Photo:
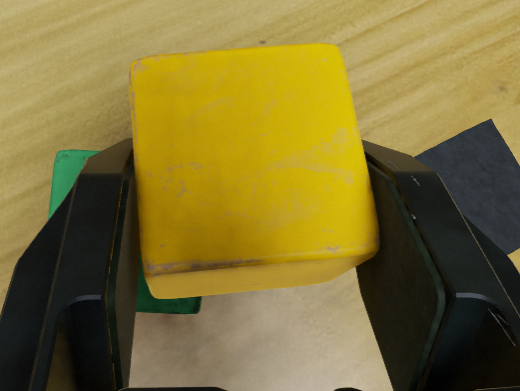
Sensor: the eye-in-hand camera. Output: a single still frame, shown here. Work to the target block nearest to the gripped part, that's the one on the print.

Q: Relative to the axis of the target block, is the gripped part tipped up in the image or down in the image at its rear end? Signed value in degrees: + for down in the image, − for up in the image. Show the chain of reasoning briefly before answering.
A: Bottom at (230, 205)
30 mm back along its center line: (243, 165)
If it were straight, that would be at (252, 180)
The difference has a component of 15.2 px up in the image
At about 5.23 px/mm, that's 15.2 / 5.23 = 2.9 mm
Its rear end leans asin(2.9 / 30) = 6° that way, so its bottom points down in the image
=> -6
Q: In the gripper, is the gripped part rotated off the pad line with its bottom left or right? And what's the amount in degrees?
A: 1° left
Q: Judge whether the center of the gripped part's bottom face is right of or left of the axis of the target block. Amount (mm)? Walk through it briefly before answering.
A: Bottom at (230, 205), target block at (126, 228)
Gap along the axis ≈ 14.1 mm
Pushed straight on, it lands at (223, 213)
Its miss has a component of 96.9 px right
Scale that way ≈ 3.92 px/mm
Offset = 96.9 / 3.92 = 24.7 mm
=> 24.7 mm right
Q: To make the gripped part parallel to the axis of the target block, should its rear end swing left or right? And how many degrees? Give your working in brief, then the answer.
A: Bottom at (230, 205)
30 mm back along its center line: (243, 165)
If it were straight, that would be at (252, 180)
The difference has a component of 8.1 px left
At about 5.28 px/mm, that's 8.1 / 5.28 = 1.5 mm
Its rear end leans asin(1.5 / 30) = 3° that way, so its bottom points right
=> 3° right
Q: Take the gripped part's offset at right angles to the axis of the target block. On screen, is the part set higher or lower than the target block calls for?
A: higher
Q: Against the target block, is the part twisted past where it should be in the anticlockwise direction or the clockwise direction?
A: anticlockwise
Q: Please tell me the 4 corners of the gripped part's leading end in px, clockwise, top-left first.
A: (139, 132), (300, 118), (330, 284), (151, 301)
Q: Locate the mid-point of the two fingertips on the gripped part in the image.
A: (239, 146)
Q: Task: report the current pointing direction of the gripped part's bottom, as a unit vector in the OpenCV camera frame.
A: [-0.01, 0.36, 0.93]
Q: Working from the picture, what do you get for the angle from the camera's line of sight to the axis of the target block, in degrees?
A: 7
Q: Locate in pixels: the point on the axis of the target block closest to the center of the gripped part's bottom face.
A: (124, 221)
